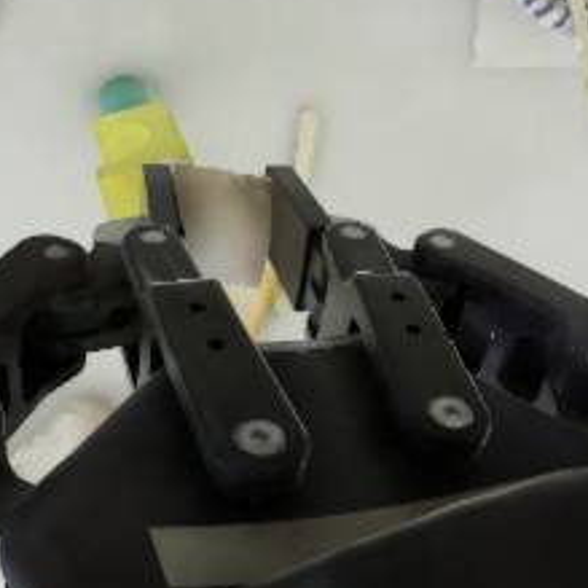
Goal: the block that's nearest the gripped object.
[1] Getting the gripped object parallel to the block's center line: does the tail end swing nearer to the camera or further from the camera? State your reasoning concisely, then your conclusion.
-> Leading end at (199, 213)
20 mm back along its center line: (213, 222)
If it were straight, that would be at (212, 246)
The difference has a component of 20.2 px nearer to the camera
At about 3.24 px/mm, that's 20.2 / 3.24 = 6.2 mm
Its tail end leans asin(6.2 / 20) = 18° that way, so its leading end points further from the camera
Answer: Further
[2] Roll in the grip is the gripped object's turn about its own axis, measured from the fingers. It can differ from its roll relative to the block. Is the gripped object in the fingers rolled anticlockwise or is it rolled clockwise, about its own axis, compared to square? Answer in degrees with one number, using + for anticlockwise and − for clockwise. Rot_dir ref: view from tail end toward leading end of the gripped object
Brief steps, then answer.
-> Across its leading end, its midline runs from (189, 260) to (209, 166)
Square in the fingers, that would run from (198, 260) to (200, 165)
So it's rolled about 10° clockwise
Answer: -10
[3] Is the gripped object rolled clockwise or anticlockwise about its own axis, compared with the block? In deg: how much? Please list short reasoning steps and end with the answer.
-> Across its leading end, its midline runs from (189, 260) to (209, 166)
Matched to the block, that would run from (212, 258) to (186, 167)
So it's rolled about 27° clockwise
Answer: 27° clockwise
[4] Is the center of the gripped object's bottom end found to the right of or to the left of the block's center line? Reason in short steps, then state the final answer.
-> Leading end at (199, 213), block at (155, 209)
Gap along the axis ≈ 8.1 mm
Pushed straight on, it lands at (194, 202)
Its miss has a component of 39.9 px to the right
Scale that way ≈ 3.29 px/mm
Offset = 39.9 / 3.29 = 12.1 mm
Answer: Right
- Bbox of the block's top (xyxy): [95, 153, 211, 262]
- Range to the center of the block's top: 19.4 cm
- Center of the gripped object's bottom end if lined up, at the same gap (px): (158, 221)
